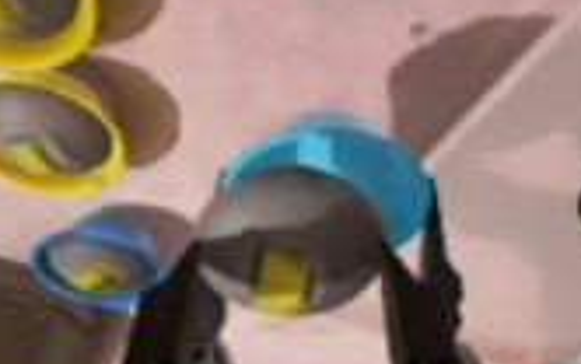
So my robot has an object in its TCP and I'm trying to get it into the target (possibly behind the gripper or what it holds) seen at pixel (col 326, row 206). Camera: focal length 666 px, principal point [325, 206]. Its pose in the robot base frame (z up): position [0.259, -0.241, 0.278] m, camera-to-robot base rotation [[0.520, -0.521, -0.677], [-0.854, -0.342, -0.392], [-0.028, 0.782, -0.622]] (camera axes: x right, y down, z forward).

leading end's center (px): [291, 212]
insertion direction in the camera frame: [0.03, -0.78, 0.62]
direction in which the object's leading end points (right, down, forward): [-0.04, -0.63, 0.78]
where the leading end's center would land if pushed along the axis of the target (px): [293, 191]
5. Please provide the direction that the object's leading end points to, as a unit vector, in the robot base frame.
[-0.22, -0.06, -0.97]
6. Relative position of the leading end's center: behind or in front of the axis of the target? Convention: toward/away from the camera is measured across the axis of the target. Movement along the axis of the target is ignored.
in front
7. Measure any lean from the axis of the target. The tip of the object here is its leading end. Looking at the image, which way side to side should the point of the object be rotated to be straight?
Right
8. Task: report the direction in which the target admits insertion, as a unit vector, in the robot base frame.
[0.00, 0.00, -1.00]
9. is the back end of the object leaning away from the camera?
no
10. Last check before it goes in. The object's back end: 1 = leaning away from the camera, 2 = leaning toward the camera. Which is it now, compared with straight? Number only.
2
